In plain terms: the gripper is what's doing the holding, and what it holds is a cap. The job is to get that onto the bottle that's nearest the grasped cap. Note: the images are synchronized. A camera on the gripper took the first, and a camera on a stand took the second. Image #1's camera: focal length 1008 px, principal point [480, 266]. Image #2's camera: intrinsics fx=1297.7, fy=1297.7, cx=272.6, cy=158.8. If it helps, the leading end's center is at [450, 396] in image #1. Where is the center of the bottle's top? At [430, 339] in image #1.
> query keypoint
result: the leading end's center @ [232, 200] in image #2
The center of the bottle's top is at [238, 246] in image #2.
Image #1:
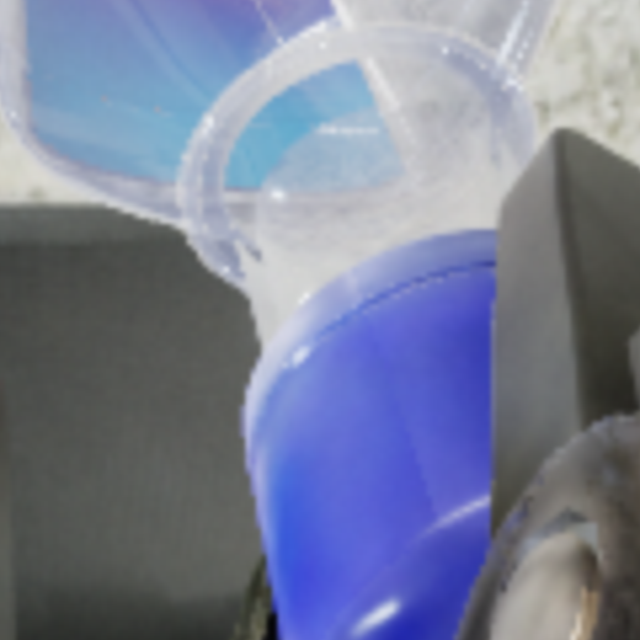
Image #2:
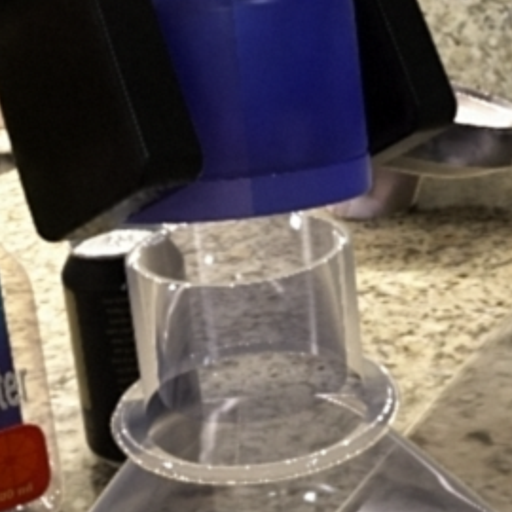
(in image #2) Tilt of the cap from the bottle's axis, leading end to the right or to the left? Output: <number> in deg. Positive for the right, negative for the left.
-1

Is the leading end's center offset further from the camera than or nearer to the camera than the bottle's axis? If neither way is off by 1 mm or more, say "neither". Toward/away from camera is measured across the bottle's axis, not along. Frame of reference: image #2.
neither

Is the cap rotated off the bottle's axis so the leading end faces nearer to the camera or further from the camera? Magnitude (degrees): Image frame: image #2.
10 degrees nearer

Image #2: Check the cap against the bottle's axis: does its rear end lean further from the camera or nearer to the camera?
Further
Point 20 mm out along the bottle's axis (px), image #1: [519, 566]
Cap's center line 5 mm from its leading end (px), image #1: [469, 444]
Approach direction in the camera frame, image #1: [-0.32, -0.70, 0.64]
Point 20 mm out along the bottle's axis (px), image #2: [219, 69]
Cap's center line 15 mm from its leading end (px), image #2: [218, 63]
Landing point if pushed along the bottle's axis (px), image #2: [237, 247]
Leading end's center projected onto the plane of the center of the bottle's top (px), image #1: [429, 342]
